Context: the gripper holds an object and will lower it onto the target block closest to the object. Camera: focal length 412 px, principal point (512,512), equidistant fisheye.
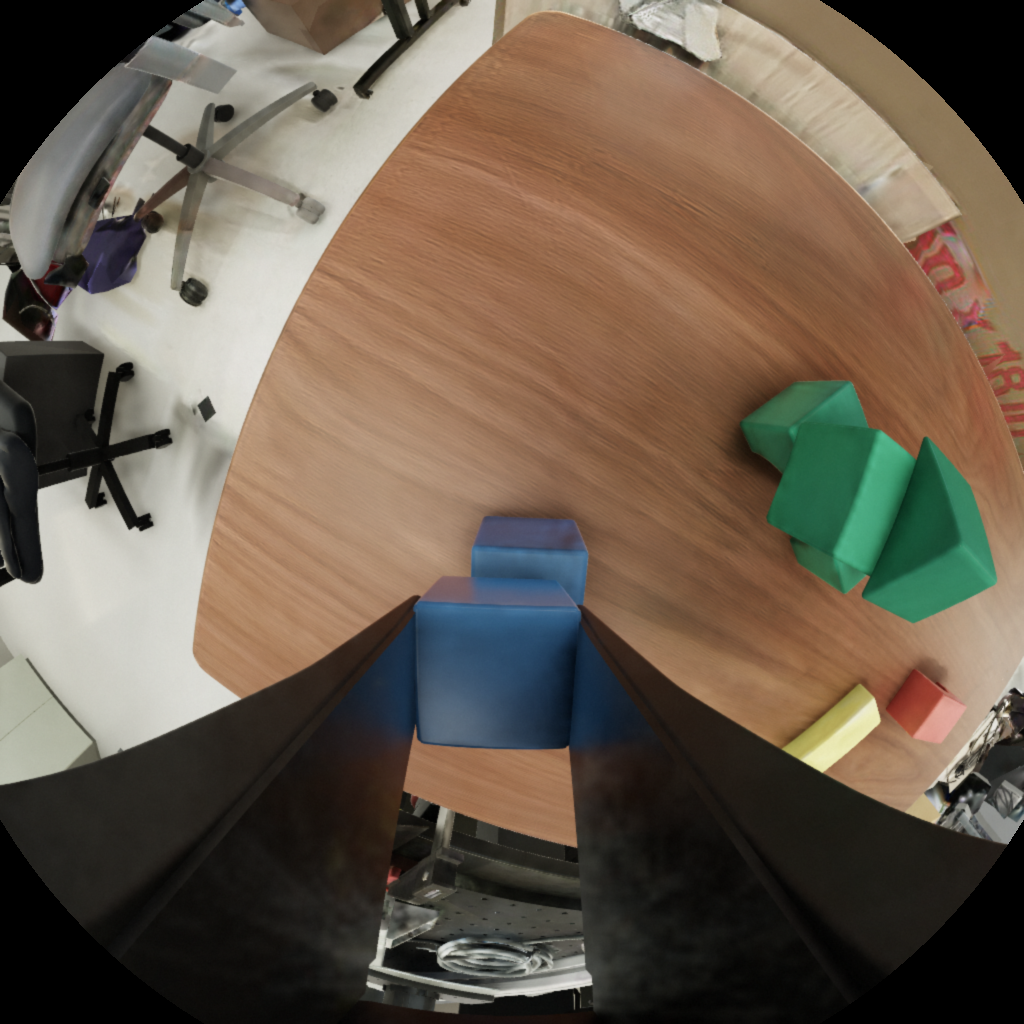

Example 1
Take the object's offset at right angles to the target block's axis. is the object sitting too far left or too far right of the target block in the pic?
too far left
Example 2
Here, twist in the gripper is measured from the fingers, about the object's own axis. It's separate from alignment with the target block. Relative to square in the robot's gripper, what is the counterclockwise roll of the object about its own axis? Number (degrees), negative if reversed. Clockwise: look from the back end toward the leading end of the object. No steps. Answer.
+1
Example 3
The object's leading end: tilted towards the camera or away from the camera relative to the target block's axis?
Away
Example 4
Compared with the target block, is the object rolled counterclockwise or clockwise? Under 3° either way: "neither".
neither
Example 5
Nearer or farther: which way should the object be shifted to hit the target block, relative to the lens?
Farther
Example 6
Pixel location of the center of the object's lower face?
(497,634)
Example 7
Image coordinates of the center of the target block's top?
(524,654)
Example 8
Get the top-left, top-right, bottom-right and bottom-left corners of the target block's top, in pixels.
(470,546), (590,551), (565,734), (471,730)
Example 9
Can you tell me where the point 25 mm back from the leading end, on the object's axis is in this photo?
(495,674)
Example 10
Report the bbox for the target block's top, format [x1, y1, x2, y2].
[470, 546, 590, 734]
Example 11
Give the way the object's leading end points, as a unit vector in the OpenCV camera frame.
[-0.02, 0.00, 1.00]
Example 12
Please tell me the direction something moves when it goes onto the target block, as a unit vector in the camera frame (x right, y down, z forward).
[0.03, -0.25, 0.97]
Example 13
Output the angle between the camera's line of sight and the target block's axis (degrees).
34°
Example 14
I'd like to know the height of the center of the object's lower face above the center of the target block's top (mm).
6.4 mm
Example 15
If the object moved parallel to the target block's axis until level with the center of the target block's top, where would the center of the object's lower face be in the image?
(498,621)
